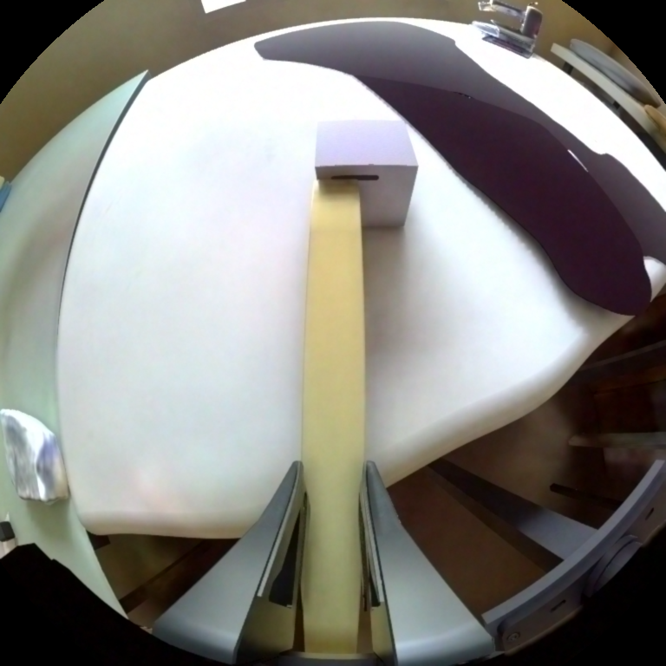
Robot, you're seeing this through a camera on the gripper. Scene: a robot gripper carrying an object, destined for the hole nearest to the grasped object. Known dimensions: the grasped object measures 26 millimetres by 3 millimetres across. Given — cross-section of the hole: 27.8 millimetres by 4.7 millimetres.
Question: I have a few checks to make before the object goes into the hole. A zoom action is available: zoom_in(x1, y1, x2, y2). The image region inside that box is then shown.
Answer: zoom_in(260, 120, 440, 300)
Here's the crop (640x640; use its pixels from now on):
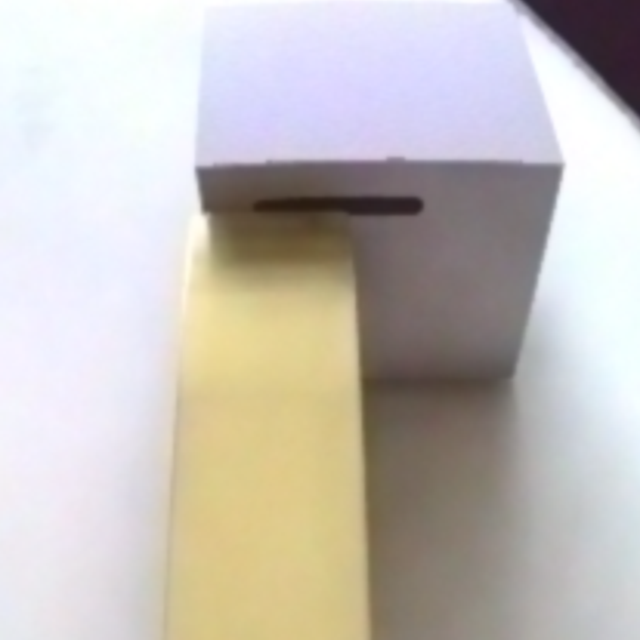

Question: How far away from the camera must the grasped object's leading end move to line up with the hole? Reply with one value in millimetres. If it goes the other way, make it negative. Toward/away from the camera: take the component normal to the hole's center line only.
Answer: -2

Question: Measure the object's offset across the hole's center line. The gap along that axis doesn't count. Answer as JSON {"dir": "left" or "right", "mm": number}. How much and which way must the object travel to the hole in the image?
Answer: {"dir": "right", "mm": 11}

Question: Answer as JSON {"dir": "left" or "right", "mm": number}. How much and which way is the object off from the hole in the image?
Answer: {"dir": "left", "mm": 11}
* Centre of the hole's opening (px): [338, 206]
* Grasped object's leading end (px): [269, 218]
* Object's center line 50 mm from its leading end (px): [267, 467]
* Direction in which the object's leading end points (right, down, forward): [0.01, -0.96, 0.27]
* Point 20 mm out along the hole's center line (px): [344, 293]
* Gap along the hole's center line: 1 mm
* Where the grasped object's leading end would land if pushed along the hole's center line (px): [269, 215]
